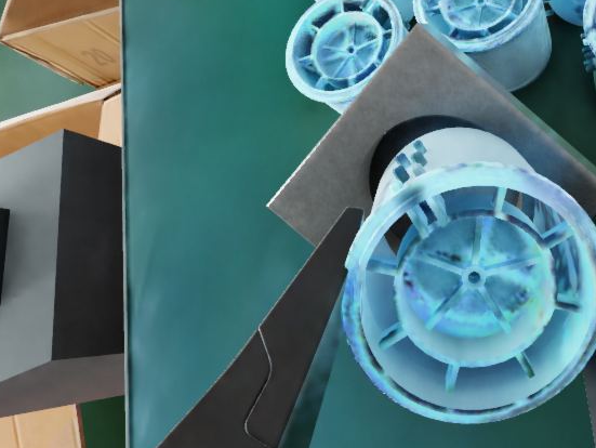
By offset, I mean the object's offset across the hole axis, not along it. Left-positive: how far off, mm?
-7.0 mm
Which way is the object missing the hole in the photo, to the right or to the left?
It's missing it to the right.
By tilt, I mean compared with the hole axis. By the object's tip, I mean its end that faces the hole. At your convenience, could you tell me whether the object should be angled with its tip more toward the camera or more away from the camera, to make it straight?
Toward
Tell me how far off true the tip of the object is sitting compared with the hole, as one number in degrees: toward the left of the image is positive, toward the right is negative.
8.6°
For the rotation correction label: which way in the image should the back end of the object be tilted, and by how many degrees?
Left, 8.6°
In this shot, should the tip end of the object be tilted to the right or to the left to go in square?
It should be tilted to the right.
